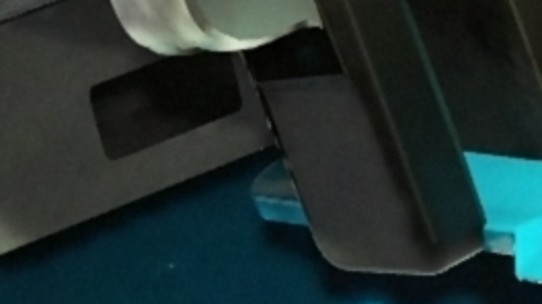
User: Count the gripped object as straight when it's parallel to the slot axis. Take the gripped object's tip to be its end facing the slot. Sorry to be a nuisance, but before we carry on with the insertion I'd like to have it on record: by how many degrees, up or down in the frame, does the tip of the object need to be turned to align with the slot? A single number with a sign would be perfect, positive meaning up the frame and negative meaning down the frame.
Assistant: +2°
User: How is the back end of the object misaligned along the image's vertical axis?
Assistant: Tilted up
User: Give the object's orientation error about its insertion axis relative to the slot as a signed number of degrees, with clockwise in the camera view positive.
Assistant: -11°
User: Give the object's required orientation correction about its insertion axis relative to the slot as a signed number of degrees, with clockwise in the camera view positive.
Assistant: 11°
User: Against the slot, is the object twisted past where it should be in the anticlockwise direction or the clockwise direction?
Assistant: anticlockwise
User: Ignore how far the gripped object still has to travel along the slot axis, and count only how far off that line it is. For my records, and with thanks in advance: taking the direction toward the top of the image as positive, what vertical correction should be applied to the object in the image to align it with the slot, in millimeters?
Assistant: +6.1 mm
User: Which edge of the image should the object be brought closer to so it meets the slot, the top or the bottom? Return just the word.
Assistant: top
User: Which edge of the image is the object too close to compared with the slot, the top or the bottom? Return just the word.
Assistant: bottom
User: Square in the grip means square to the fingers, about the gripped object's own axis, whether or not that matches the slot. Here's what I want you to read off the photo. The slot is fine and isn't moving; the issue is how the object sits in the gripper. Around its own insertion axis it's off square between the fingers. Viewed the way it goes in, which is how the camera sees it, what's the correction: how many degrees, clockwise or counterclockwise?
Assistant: 6 degrees clockwise
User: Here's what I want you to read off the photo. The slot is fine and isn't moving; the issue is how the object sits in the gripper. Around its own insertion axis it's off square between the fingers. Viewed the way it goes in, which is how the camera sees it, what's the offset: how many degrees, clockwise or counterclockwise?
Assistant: 6 degrees counterclockwise
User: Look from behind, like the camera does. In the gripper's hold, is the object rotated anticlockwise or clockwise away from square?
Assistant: It's rotated anticlockwise by 6 degrees.
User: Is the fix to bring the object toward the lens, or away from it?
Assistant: Away from the lens, 0.7 mm.
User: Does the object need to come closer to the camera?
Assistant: No.
